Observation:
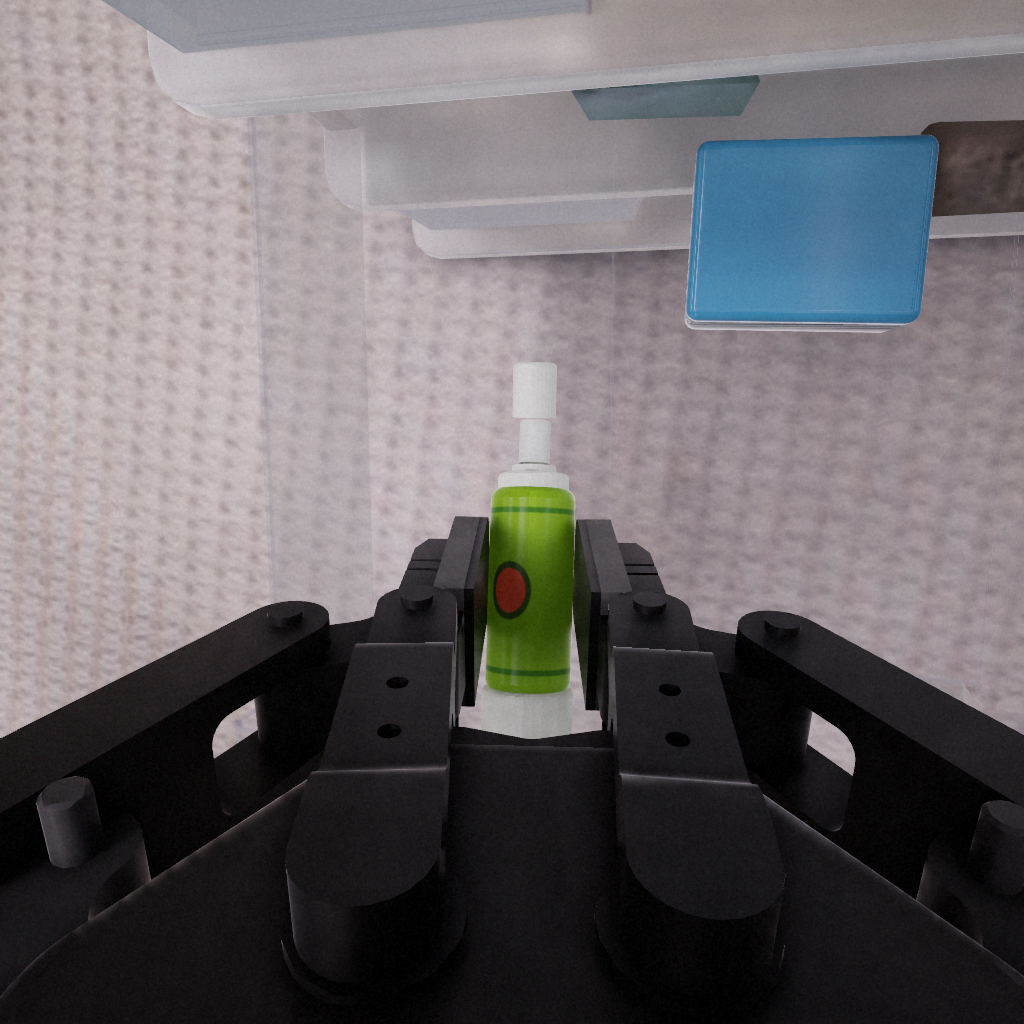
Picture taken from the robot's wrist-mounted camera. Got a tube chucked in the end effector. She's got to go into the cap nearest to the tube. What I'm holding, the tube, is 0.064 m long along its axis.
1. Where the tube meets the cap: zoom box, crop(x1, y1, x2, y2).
crop(460, 380, 640, 560)
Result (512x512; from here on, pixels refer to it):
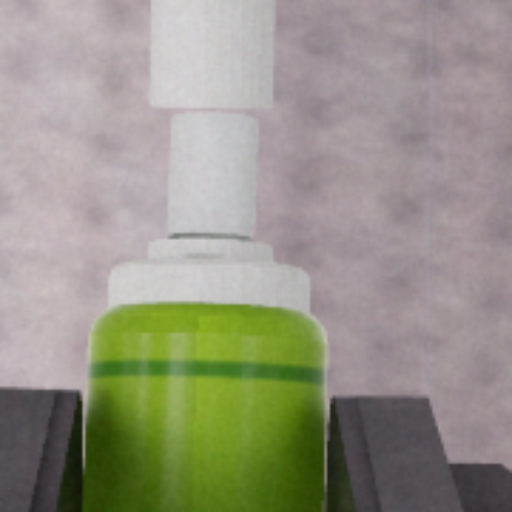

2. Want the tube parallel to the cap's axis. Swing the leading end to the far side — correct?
no

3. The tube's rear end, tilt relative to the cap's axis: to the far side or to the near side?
near side
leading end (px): [214, 119]
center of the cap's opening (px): [210, 106]
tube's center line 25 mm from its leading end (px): [204, 458]
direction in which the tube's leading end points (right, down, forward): [0.03, -1.00, 0.06]
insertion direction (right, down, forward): [0.01, -0.99, -0.14]

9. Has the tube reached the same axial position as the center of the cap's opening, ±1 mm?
yes
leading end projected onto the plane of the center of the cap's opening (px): [215, 107]
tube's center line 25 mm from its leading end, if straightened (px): [208, 453]
